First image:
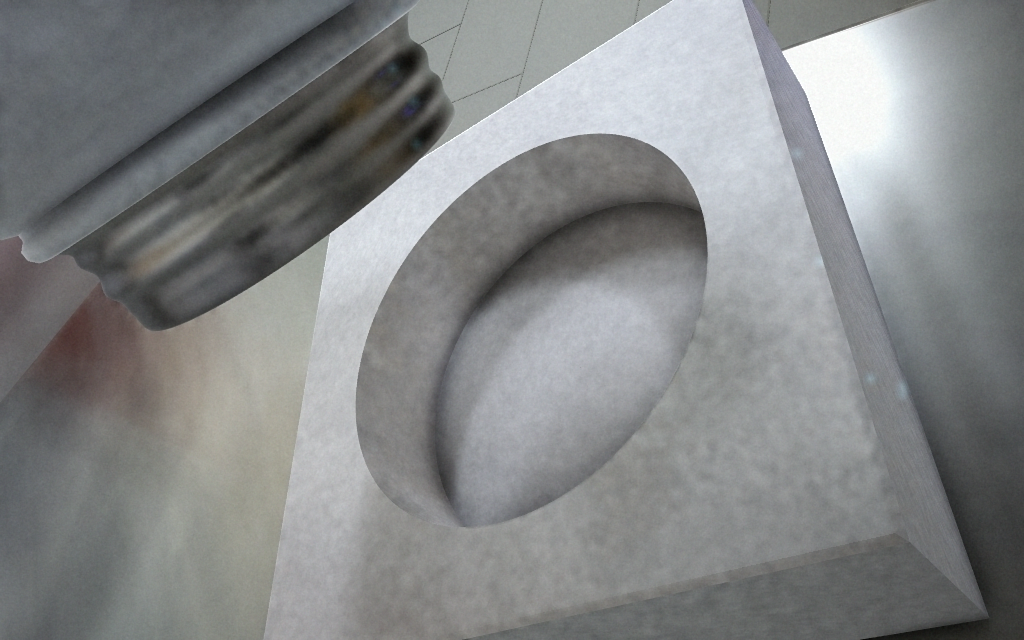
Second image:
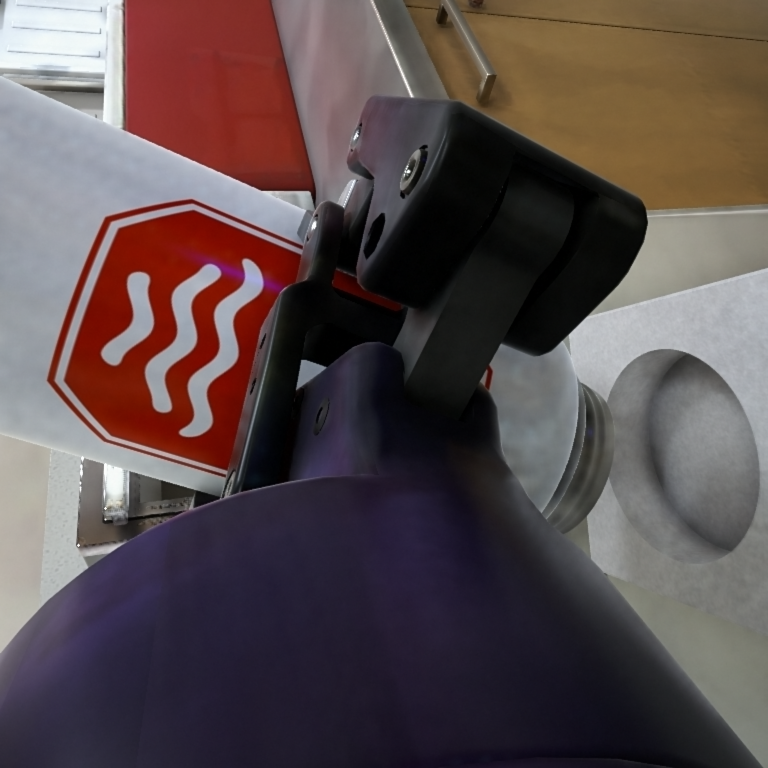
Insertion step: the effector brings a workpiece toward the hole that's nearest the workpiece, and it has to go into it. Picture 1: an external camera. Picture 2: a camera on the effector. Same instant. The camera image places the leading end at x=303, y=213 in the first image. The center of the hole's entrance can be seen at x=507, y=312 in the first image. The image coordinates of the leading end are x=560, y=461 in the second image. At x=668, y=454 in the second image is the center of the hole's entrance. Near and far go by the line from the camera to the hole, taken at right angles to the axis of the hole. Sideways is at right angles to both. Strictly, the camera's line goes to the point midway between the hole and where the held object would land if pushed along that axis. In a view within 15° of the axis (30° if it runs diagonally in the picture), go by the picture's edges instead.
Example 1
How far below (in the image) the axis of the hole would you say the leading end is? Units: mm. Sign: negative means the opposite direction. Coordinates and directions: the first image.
6.4
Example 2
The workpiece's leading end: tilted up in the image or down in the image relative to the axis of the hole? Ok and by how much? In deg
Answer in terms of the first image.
18 degrees down
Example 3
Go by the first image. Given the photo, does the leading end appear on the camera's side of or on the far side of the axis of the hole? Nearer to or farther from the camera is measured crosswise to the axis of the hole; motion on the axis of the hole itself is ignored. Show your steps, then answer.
The first image: leading end at x=303, y=213, hole at x=507, y=312
The second image: leading end at x=560, y=461, hole at x=668, y=454
Let g be the gap along the axis, d the offset away from the first image's camera, and s the offset downward in the first image
s ≈ 6.4 mm
In the first image it looks 34.6 mm out along the axis: 0.77 g + 0.64 d - 0.02 s = 34.6
In the second image it looks -2.8 mm across the axis (down is positive): -0.84 d + 0.55 s = -2.8
Solving: g = 38.8 mm, d = 7.5 mm
=> Far side
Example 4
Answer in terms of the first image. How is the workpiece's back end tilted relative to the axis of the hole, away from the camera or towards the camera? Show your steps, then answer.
If it were straight, the workpiece would be seen about 66° from end-on
It's seen about 82° from end-on
Its back end leans 82 - 66 = 16° away from the camera, so its leading end points towards the camera
=> Away
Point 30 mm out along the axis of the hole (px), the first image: x=388, y=223
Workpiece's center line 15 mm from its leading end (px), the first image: x=240, y=130
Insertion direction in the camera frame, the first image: [0.61, 0.46, 0.65]
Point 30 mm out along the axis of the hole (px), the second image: x=597, y=464
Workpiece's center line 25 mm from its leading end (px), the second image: x=502, y=440
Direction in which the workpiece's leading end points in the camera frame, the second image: [0.90, 0.33, 0.29]
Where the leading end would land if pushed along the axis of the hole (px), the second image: x=649, y=449
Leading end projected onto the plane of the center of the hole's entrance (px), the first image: x=465, y=325
